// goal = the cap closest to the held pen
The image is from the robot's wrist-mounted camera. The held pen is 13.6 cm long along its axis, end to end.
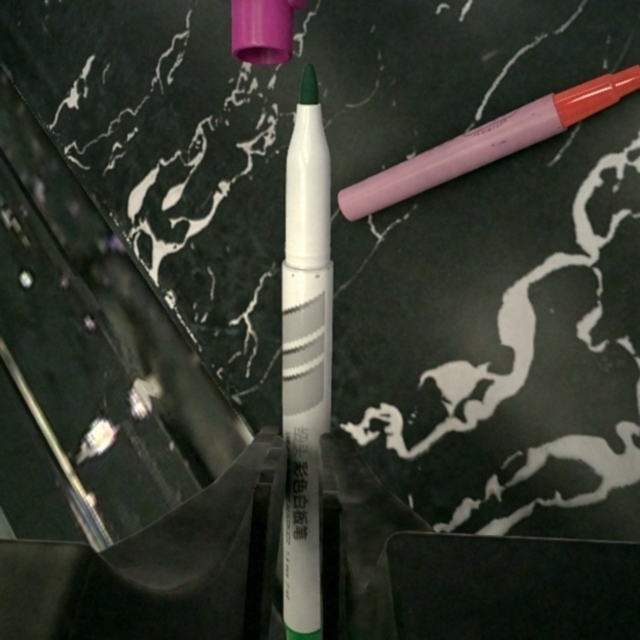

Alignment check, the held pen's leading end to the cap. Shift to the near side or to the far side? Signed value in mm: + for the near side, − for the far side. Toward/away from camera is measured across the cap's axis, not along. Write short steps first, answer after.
Leading end at (309, 62), cap at (262, 55)
Gap along the axis ≈ 2.1 mm
Pushed straight in, it lands at (309, 50)
Its miss has a component of 7.6 px to the near side
Scale that way ≈ 1.86 px/mm
Offset = 7.6 / 1.86 = 4.1 mm
Final answer: -4.1
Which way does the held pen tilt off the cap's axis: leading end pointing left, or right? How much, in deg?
1° left
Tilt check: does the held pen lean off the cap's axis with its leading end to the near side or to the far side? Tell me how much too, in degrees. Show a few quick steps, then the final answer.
If it were straight, the held pen would be seen about 73° from end-on
It's seen about 92° from end-on
Its rear end leans 92 - 73 = 19° to the far side, so its leading end points to the near side
Final answer: 19° to the near side
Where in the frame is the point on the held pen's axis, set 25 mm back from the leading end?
(308, 205)
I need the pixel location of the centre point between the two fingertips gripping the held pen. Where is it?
(308, 419)
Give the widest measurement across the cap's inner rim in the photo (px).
52
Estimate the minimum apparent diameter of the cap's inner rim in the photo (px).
17
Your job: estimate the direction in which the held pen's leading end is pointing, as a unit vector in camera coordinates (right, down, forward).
[0.01, -0.92, -0.39]
